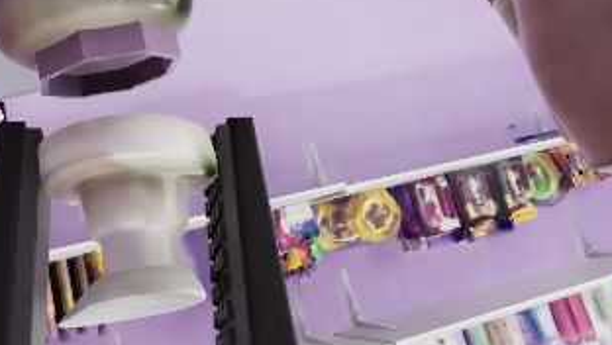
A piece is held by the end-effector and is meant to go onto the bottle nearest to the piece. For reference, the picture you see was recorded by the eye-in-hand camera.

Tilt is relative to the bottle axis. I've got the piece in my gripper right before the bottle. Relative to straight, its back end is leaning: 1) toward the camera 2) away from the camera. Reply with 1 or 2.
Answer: 1
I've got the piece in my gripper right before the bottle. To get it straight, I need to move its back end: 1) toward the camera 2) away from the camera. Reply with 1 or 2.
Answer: 2
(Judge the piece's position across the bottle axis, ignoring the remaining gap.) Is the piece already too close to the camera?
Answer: No
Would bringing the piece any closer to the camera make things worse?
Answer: No
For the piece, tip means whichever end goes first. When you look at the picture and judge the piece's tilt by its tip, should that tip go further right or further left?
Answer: The tip should go further left.
